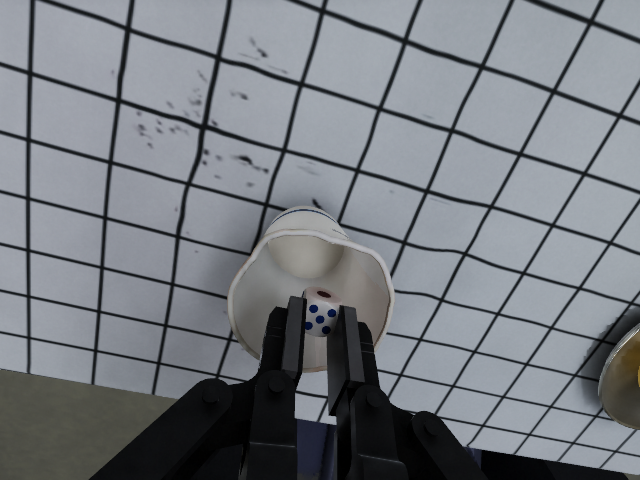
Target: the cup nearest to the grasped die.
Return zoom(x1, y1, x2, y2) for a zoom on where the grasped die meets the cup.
zoom(140, 120, 470, 450)
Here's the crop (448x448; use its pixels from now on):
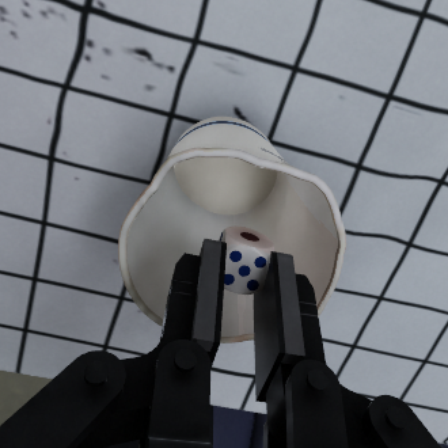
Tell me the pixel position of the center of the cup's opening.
[237, 255]
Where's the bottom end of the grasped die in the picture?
[240, 249]
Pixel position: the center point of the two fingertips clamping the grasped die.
[240, 284]
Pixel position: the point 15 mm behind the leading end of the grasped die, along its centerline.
[244, 269]
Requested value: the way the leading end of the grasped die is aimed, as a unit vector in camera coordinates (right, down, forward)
[-0.08, -0.24, 0.97]
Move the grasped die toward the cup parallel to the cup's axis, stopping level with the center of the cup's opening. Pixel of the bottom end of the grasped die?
[240, 244]
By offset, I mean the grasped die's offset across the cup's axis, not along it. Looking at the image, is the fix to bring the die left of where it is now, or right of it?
The fix is to bring it left.
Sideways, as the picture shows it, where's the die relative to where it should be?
Too far right
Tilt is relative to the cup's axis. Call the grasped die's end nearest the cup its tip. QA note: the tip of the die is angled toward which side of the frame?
Left
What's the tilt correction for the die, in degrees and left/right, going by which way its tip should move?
2.7° right
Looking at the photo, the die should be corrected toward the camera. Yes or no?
No
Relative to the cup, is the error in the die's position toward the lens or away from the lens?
Toward the lens
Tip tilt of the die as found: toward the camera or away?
As found, the tip is tilted 10.0° away from the camera.
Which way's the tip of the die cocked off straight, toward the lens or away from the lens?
Away
